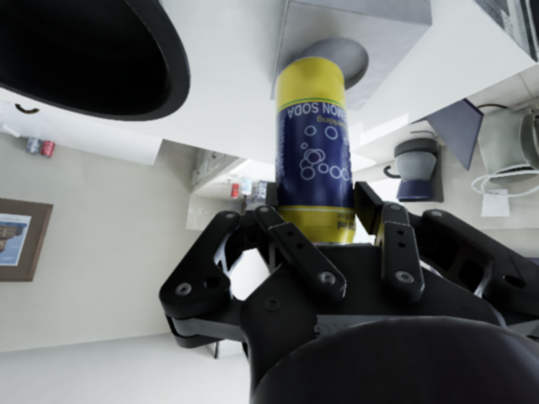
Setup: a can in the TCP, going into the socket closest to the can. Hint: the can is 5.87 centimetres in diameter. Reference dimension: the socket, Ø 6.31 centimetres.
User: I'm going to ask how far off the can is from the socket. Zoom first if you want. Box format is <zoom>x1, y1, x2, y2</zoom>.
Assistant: <zoom>180, 0, 480, 300</zoom>
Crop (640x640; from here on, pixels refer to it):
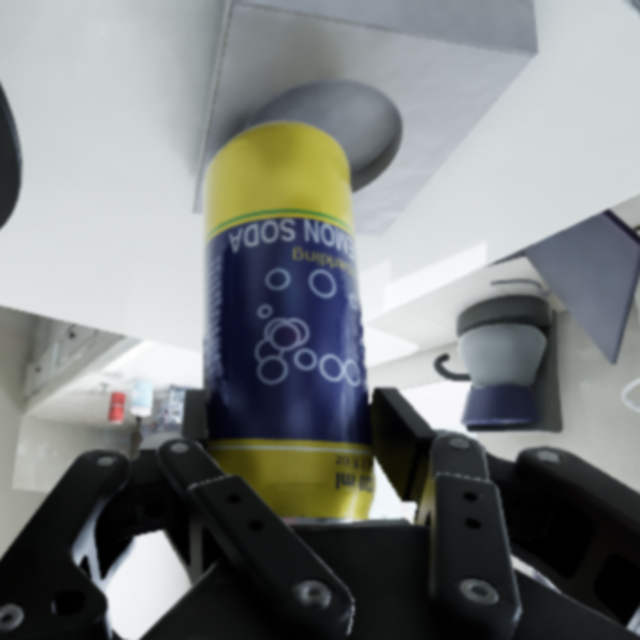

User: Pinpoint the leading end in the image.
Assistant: (273, 171)

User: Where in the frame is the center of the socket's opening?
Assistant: (316, 151)

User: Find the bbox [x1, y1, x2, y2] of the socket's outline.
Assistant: [237, 78, 402, 203]

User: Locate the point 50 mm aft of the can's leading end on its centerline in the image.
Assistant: (278, 279)

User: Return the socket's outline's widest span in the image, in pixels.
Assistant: 168 px

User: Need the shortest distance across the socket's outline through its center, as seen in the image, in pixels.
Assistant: 120 px

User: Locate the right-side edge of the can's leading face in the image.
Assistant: (338, 162)

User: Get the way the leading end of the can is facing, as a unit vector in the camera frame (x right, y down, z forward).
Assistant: [0.01, -0.97, 0.24]

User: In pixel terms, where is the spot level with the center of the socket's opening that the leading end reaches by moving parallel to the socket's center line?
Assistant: (274, 162)

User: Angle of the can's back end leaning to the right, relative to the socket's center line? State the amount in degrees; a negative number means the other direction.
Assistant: 4

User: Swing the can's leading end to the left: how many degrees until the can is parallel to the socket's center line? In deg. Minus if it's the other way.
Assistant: -4

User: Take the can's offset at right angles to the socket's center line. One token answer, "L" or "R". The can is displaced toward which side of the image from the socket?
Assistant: L

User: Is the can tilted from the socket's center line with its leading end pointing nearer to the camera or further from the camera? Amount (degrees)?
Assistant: Further, 2°

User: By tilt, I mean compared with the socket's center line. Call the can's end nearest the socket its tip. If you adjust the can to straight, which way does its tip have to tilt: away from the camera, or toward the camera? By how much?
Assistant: Toward the camera, 2 degrees

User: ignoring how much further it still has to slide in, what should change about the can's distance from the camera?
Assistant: make it closer

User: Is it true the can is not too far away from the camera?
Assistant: No

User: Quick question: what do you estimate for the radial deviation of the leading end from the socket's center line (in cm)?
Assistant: 1.74 cm
